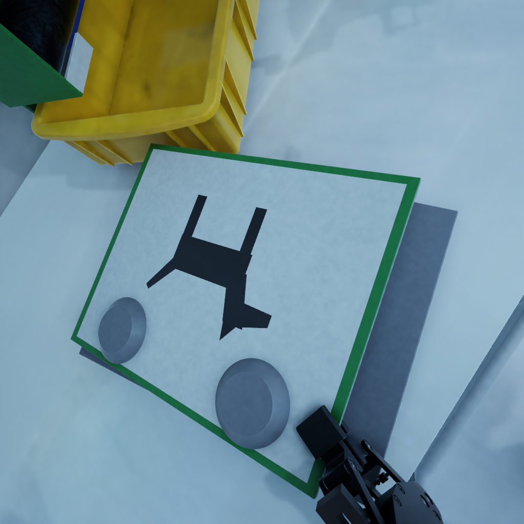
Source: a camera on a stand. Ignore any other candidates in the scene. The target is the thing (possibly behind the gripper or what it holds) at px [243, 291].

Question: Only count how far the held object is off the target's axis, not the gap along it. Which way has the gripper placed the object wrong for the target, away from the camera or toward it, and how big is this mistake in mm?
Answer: Away from the camera, 14.3 mm.
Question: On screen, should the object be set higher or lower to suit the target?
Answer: lower
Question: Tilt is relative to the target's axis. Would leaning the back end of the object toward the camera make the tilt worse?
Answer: No
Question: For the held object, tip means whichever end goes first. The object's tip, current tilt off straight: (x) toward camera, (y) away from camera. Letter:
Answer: x
